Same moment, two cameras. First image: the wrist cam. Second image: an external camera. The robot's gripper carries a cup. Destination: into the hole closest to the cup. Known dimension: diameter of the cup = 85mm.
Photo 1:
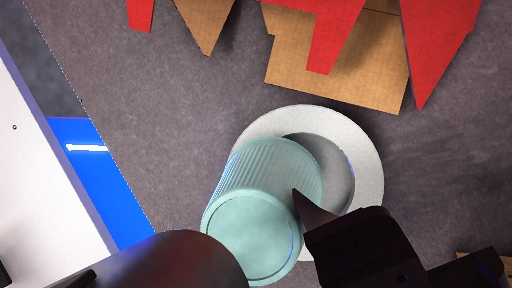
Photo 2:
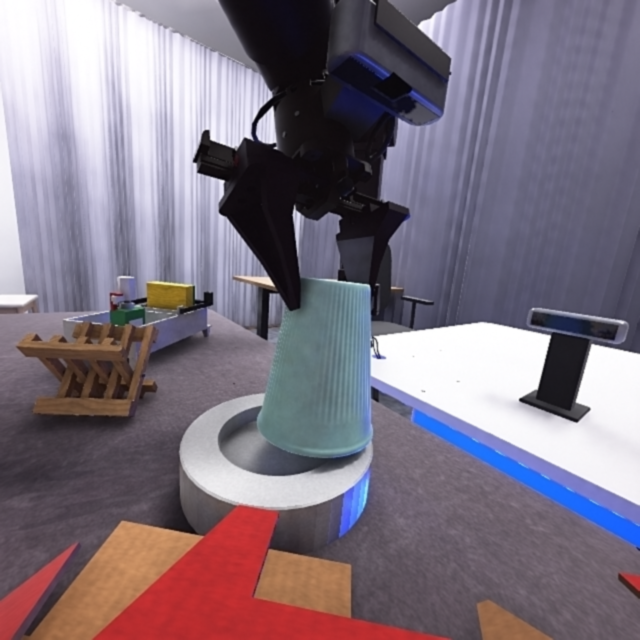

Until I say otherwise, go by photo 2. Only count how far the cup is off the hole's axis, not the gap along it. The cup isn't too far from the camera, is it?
Yes, it is.

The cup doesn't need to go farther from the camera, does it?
No, it doesn't.

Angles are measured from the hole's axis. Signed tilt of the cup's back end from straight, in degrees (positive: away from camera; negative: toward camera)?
+4.3°

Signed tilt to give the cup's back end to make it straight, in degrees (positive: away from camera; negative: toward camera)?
-4.3°

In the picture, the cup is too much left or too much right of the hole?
Too much right

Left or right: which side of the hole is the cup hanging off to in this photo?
right

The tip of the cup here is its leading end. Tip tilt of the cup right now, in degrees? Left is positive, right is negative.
+1.7°

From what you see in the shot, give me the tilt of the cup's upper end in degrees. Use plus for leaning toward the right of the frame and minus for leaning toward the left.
1.7°
